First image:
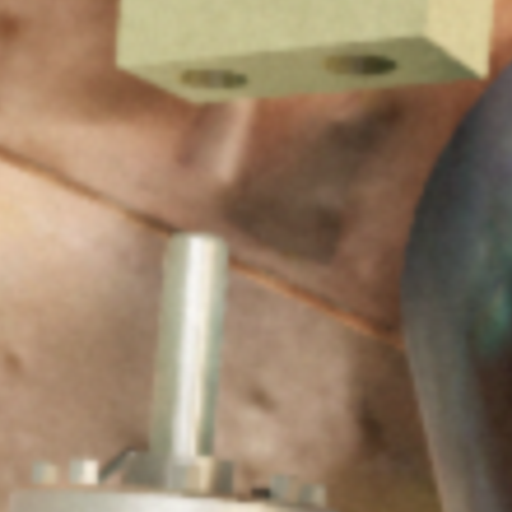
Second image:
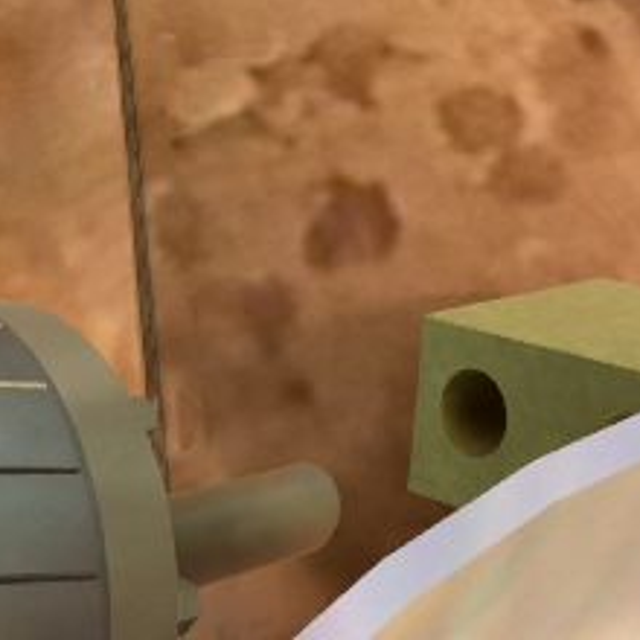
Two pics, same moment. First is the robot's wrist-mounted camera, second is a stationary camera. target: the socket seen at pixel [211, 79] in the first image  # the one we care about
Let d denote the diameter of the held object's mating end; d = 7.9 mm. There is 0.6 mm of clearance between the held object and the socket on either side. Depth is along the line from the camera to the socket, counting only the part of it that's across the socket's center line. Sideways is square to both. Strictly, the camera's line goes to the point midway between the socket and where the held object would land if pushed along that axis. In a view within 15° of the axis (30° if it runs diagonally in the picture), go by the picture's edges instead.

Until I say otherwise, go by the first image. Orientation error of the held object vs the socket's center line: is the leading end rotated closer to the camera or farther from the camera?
Farther
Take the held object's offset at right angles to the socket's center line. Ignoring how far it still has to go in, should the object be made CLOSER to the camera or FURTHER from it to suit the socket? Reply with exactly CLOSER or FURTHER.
CLOSER
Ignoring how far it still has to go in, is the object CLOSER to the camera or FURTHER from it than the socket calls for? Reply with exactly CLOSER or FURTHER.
FURTHER
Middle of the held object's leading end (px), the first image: (198, 239)
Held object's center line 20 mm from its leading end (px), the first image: (185, 396)
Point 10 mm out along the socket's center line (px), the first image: (205, 162)
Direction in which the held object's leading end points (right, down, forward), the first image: [0.08, -1.00, 0.01]
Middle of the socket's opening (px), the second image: (473, 412)
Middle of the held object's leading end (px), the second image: (313, 504)
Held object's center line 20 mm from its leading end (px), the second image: (139, 552)
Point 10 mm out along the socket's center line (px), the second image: (408, 433)
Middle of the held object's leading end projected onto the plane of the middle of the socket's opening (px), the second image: (441, 460)
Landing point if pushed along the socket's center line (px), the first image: (208, 93)
